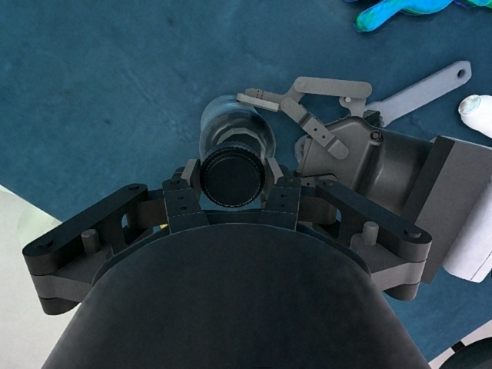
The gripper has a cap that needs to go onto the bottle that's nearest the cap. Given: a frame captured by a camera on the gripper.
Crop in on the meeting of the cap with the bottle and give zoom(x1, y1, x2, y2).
zoom(170, 100, 290, 220)
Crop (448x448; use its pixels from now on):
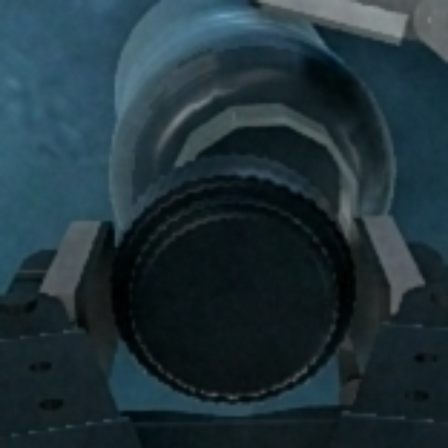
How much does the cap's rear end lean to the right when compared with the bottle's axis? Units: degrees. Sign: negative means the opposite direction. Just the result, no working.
-4
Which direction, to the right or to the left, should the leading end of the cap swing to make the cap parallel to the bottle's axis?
Left
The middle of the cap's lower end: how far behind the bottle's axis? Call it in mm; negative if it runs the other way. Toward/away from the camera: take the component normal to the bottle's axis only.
+5.5
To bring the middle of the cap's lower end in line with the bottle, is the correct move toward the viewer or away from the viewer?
Toward
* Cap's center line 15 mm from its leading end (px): [233, 296]
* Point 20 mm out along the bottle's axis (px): [274, 245]
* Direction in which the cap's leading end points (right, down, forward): [-0.04, -0.38, 0.92]
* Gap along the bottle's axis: 9.7 mm
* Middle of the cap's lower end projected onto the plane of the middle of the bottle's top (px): [229, 248]
